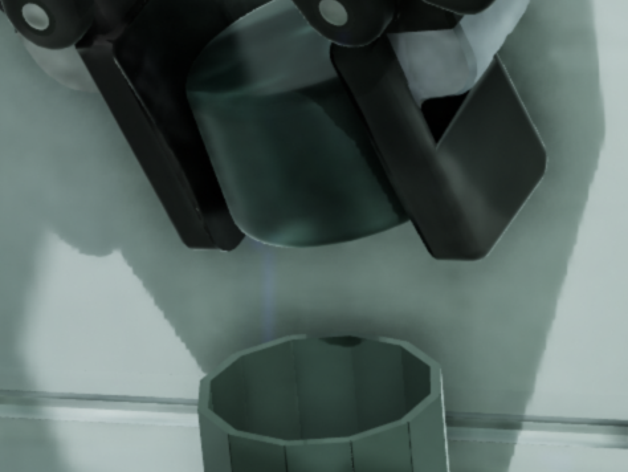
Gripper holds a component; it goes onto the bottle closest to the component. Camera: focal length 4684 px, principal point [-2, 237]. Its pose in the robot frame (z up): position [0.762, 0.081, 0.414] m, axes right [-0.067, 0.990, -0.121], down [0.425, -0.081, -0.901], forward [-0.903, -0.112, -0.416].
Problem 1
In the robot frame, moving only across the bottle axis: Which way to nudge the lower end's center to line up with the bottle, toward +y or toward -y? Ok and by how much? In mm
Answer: -y, 8 mm
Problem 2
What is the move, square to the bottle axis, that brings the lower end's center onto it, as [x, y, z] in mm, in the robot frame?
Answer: [15.8, -8.4, 0.0]
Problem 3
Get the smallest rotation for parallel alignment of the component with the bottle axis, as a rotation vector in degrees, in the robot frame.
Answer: [-14, -2, 0]
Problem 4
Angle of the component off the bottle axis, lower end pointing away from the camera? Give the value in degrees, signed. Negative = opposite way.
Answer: +1.4
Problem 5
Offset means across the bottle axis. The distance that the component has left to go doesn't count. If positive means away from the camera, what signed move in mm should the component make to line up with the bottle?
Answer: -15 mm
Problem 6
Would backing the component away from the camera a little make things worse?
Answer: Yes
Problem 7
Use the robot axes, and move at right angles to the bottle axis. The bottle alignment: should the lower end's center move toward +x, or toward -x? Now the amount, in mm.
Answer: +x, 16 mm
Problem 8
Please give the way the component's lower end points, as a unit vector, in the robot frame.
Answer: [-0.03, 0.24, -0.97]
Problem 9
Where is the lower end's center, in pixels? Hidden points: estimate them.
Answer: [367, 184]
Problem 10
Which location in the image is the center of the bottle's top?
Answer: [318, 386]
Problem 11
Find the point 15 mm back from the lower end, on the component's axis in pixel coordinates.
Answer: [330, 88]
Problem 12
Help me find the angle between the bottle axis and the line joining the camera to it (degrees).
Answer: 63.2 deg
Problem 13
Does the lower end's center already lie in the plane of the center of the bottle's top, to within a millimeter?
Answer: No
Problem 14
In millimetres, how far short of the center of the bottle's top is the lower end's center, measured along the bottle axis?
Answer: 22 mm
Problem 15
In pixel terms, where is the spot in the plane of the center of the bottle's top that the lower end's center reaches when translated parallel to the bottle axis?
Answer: [381, 328]
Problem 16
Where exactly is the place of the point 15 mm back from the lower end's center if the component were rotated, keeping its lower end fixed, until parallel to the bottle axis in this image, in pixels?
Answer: [357, 81]
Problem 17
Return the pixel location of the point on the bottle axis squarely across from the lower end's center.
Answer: [303, 239]
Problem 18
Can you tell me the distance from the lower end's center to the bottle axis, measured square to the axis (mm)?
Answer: 18 mm
